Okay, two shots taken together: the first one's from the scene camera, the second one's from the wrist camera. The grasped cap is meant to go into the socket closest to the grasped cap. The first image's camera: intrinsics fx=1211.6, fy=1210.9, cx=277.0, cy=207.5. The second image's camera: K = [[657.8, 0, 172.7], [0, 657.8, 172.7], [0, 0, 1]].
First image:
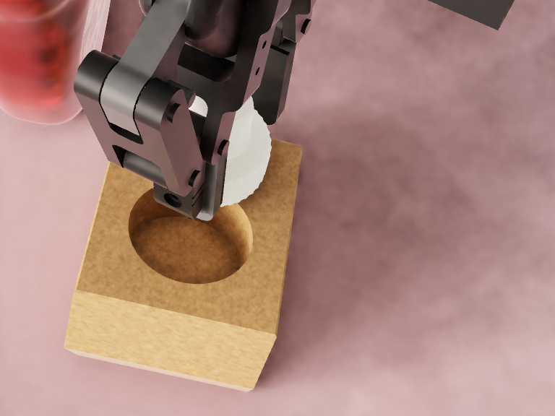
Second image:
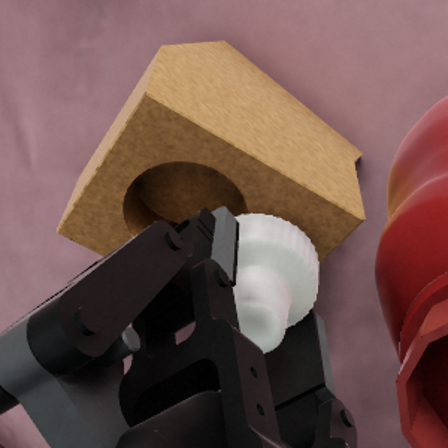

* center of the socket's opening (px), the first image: (191, 230)
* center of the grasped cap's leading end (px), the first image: (208, 159)
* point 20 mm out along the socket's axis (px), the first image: (202, 194)
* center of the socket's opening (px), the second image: (184, 214)
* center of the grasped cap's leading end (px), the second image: (258, 261)
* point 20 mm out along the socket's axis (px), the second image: (177, 254)
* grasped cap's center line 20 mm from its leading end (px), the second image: (253, 301)
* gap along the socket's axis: 0.0022 m
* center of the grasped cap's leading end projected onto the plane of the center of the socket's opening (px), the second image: (258, 257)
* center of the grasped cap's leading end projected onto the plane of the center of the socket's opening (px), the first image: (207, 163)

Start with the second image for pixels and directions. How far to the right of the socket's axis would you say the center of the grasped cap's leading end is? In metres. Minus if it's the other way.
0.0255

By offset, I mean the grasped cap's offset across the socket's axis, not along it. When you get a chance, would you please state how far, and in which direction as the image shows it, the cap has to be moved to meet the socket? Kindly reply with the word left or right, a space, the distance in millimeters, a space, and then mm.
left 25.5 mm

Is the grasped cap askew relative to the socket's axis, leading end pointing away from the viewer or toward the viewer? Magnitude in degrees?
3° away

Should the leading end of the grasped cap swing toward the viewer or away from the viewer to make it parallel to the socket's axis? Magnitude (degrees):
3° toward

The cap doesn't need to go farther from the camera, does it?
No, it doesn't.

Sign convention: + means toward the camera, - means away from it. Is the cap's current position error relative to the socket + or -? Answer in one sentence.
The error is -.

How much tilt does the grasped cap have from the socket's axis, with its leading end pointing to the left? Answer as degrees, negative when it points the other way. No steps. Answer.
-3

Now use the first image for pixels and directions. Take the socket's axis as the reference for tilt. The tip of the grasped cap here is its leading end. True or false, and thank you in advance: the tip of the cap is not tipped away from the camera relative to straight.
False
